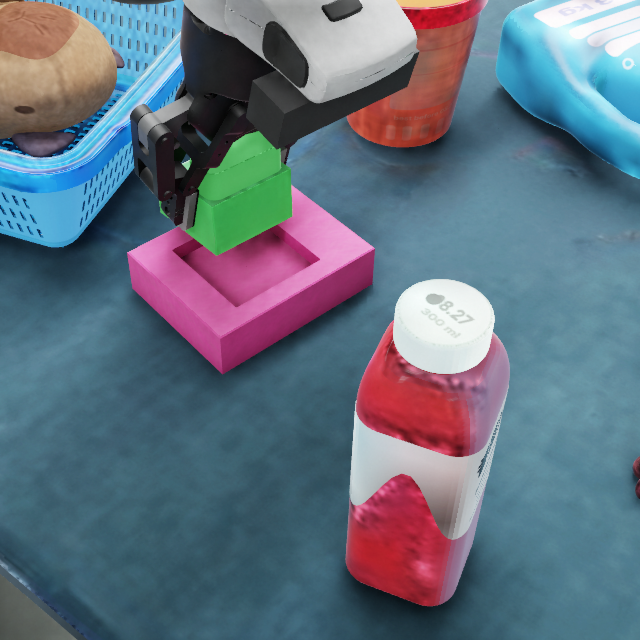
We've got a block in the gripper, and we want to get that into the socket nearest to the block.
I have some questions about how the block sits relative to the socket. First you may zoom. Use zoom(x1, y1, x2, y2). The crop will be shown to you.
zoom(0, 40, 360, 400)
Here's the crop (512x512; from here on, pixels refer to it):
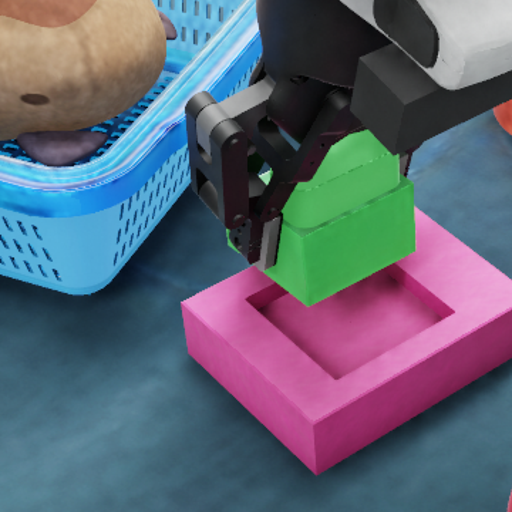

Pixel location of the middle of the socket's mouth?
(349, 305)

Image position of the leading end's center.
(321, 247)

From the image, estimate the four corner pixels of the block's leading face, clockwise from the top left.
(227, 244), (334, 193), (417, 250), (308, 307)

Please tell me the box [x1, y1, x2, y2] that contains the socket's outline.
[244, 237, 456, 380]

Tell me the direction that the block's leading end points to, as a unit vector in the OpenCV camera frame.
[0.01, 0.74, 0.67]

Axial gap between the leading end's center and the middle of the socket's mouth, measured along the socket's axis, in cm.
0.72 cm

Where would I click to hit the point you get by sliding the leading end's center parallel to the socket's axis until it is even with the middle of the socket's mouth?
(322, 259)

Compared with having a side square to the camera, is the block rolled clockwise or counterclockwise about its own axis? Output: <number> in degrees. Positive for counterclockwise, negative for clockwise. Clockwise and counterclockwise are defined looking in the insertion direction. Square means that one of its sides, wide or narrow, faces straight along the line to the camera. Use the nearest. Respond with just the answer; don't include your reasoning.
34.3

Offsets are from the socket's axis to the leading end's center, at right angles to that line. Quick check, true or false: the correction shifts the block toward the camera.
True

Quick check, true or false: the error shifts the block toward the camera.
False

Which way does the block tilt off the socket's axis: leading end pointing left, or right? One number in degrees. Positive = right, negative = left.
1.3

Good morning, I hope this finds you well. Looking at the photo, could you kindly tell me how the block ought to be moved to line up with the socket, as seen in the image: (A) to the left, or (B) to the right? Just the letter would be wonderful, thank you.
B

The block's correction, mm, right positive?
11.3 mm

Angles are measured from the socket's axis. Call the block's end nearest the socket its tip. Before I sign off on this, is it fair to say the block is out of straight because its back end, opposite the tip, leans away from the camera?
Yes
